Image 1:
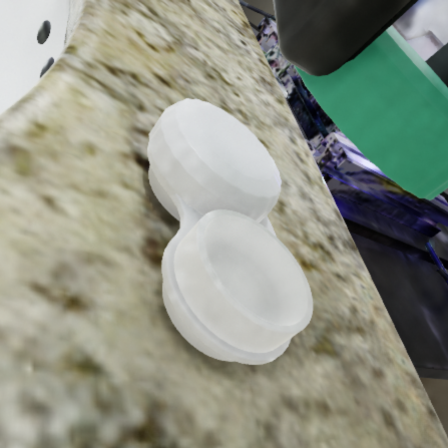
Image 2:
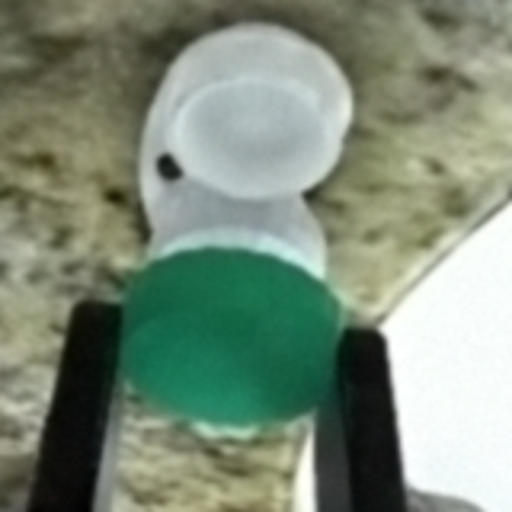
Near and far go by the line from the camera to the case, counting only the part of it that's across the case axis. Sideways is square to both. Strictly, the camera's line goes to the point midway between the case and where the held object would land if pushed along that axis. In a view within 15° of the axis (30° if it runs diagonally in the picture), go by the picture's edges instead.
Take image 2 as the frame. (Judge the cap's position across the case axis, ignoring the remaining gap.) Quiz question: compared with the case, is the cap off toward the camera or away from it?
Away from it
